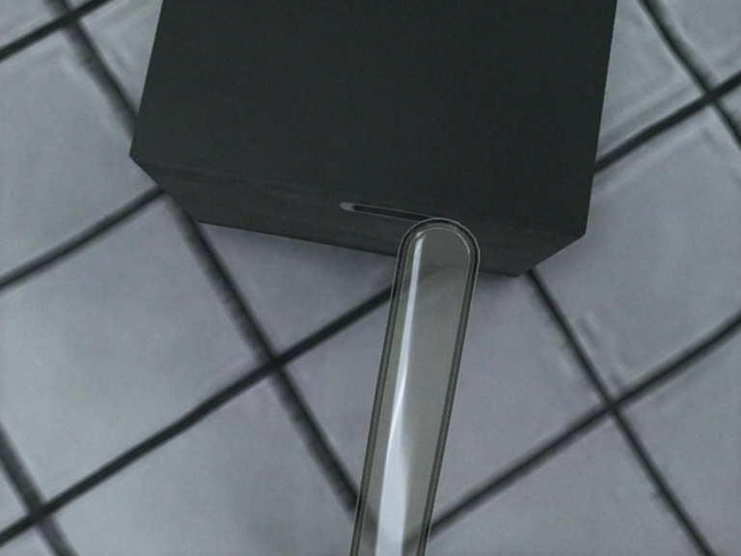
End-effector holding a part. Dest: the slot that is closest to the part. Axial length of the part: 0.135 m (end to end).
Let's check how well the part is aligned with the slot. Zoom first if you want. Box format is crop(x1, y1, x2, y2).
crop(290, 150, 660, 520)
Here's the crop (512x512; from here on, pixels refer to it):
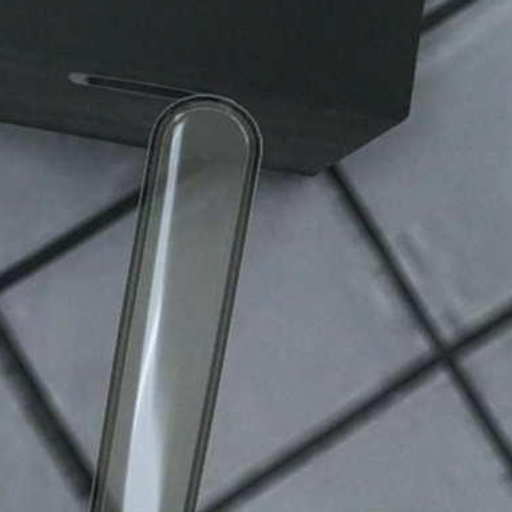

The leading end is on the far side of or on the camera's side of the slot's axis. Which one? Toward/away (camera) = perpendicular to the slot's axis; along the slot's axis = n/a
Camera's side

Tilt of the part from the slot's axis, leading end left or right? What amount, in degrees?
0°

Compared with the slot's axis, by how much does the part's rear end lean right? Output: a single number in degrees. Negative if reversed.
0

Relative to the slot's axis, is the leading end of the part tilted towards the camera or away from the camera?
Towards

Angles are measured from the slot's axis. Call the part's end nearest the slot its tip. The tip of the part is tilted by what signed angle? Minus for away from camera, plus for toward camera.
+11°
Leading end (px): [214, 95]
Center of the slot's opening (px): [152, 90]
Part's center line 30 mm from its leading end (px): [161, 407]
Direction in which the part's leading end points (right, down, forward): [0.16, -0.98, -0.06]
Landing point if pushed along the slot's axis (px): [215, 91]
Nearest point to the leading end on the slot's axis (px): [151, 94]
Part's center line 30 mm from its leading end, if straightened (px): [162, 418]
